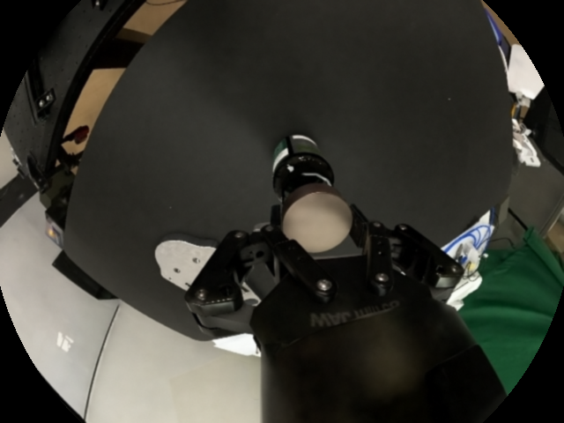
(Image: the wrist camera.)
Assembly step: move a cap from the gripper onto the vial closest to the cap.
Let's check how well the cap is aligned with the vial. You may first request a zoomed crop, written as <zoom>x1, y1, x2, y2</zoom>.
<zoom>240, 150, 360, 270</zoom>
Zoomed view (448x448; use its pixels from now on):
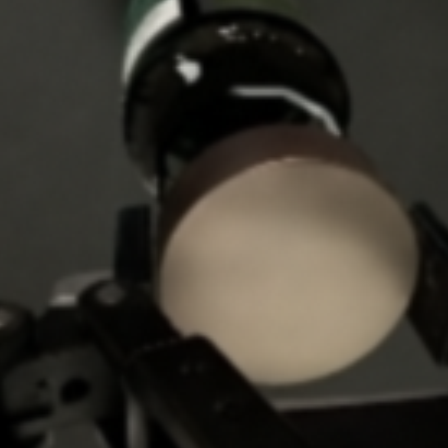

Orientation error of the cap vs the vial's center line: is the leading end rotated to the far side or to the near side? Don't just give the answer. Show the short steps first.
If it were straight, the cap would be seen about 37° from end-on
It's seen about 32° from end-on
Its tail end leans 37 - 32 = 5° to the near side, so its leading end points to the far side
Answer: far side

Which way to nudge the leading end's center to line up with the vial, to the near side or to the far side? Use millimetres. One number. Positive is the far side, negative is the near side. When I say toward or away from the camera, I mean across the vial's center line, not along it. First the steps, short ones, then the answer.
Leading end at [277, 238], vial at [253, 176]
Gap along the axis ≈ 21.6 mm
Pushed straight on, it lands at [263, 186]
Its miss has a component of 12.0 px to the far side
Scale that way ≈ 3.49 px/mm
Offset = 12.0 / 3.49 = 3.4 mm
Answer: -3.4
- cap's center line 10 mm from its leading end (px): [285, 262]
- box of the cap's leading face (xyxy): [155, 123, 394, 335]
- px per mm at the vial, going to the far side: 3.5
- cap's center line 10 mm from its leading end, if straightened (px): [285, 265]
